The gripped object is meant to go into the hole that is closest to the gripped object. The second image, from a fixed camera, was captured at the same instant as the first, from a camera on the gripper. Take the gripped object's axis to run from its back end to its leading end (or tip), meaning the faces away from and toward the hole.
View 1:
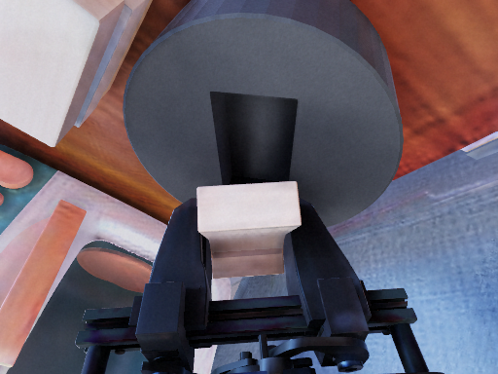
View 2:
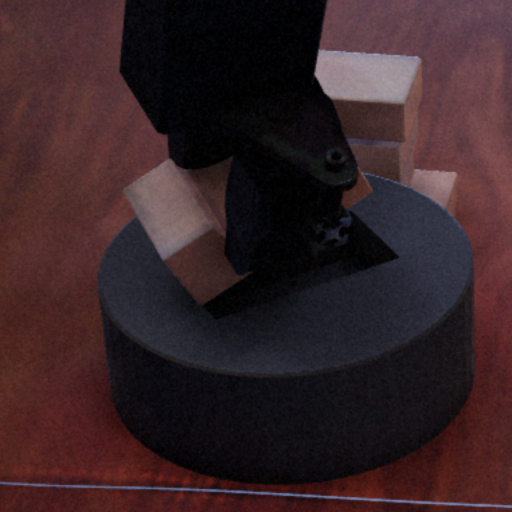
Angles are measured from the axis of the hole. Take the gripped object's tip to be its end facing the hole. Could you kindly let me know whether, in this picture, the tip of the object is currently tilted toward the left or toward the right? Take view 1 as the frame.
The tip is tilted toward the left.

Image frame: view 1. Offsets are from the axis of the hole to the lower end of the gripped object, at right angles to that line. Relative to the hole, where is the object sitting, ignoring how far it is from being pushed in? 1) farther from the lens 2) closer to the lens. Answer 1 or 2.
1

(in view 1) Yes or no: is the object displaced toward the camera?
No

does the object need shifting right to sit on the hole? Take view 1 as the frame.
no

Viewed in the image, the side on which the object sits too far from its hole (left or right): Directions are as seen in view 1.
Right

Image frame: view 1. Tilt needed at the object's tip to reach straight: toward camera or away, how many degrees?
Away, 25°
